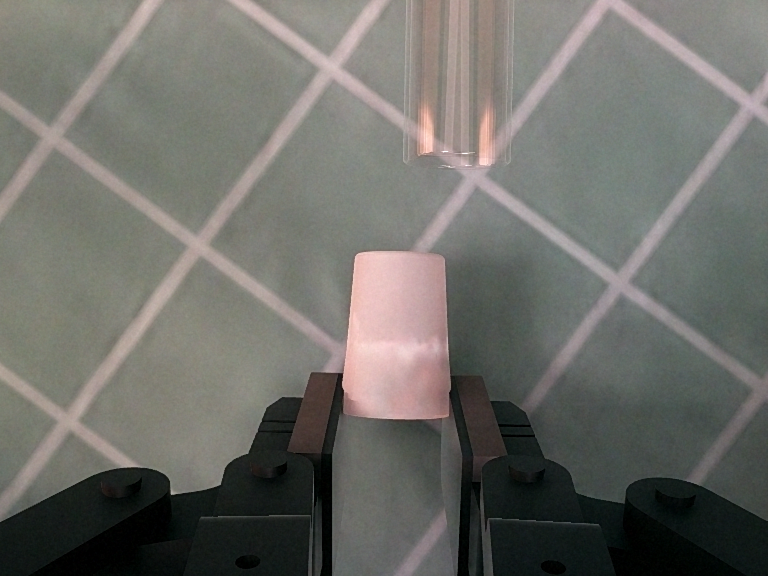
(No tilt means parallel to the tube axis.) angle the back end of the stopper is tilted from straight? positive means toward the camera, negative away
+4°
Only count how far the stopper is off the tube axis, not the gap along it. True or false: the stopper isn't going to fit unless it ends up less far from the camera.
False
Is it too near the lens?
Yes
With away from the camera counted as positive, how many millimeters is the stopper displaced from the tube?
-7.3 mm
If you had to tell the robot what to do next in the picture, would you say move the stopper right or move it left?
I'd say move it right.
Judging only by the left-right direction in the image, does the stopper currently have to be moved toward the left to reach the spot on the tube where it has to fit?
No
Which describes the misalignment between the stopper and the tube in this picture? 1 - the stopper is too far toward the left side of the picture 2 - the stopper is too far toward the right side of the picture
1
